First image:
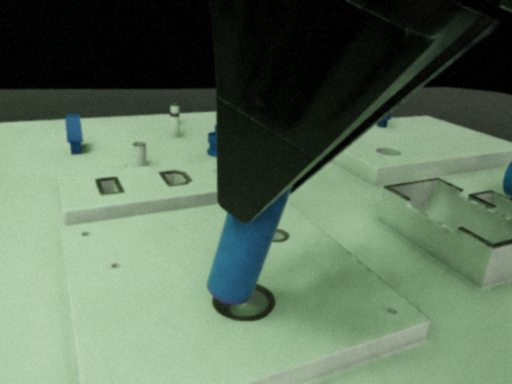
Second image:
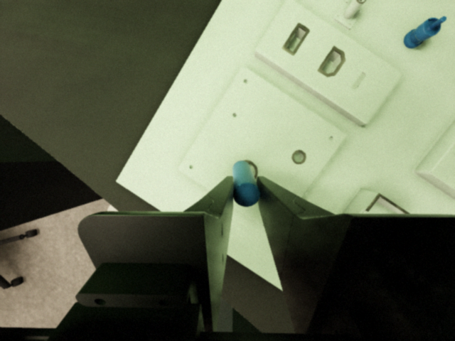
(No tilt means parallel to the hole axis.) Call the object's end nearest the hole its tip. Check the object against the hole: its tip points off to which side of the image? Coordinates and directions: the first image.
Left
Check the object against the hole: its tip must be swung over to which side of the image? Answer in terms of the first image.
Right
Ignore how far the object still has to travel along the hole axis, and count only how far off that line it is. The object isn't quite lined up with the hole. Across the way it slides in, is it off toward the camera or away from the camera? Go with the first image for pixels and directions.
toward
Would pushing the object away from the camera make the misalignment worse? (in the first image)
No
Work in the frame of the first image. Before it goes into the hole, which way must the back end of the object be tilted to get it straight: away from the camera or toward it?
The back end must be tilted 6° away from the camera.
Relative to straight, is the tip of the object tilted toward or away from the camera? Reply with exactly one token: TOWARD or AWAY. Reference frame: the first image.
AWAY
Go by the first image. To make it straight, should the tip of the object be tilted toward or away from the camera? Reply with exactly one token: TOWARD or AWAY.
TOWARD
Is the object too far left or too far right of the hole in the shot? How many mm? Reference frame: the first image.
Left, 5 mm
